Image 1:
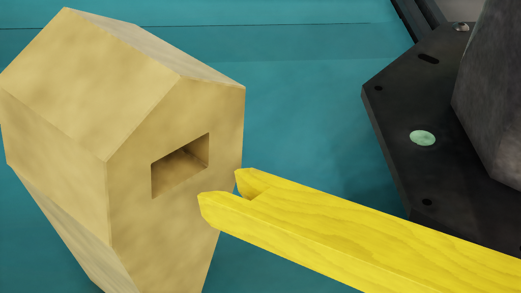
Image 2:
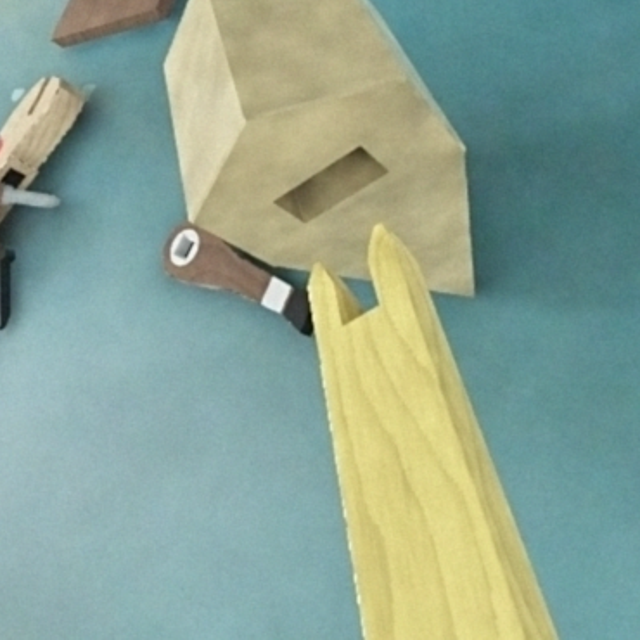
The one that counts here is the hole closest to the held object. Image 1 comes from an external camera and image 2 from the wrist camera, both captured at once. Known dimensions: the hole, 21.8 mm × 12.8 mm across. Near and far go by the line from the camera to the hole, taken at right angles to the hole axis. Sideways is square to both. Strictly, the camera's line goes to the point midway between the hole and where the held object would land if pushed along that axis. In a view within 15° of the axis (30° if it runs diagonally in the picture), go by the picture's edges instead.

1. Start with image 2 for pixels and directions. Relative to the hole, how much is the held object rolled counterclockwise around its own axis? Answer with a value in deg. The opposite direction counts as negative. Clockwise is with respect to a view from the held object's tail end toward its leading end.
2.0
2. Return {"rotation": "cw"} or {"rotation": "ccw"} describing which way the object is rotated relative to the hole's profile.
{"rotation": "ccw"}
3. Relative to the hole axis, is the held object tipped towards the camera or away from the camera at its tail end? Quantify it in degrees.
14.2° towards
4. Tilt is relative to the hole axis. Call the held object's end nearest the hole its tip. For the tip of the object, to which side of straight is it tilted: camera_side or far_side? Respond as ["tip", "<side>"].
["tip", "far_side"]
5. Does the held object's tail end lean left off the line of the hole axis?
yes
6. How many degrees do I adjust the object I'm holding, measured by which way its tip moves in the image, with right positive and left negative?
-5.2°
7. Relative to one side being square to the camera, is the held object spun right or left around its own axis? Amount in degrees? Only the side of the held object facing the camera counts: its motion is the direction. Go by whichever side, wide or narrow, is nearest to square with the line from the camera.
25.3° left
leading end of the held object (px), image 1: [219, 191]
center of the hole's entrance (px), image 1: [180, 165]
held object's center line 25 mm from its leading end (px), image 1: [287, 218]
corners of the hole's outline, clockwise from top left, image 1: [150, 163], [209, 131], [208, 166], [151, 199]
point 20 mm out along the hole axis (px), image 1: [231, 199]
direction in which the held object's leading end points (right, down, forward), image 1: [-0.72, -0.22, 0.66]
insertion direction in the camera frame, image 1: [-0.73, -0.45, 0.52]
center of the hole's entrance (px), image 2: [331, 186]
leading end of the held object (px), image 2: [356, 252]
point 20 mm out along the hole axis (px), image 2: [365, 273]
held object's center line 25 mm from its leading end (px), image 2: [389, 378]
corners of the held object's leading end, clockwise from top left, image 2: [310, 264], [381, 219], [403, 241], [333, 283]
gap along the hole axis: 0.016 m
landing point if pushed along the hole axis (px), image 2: [330, 186]
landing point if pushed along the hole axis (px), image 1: [180, 165]
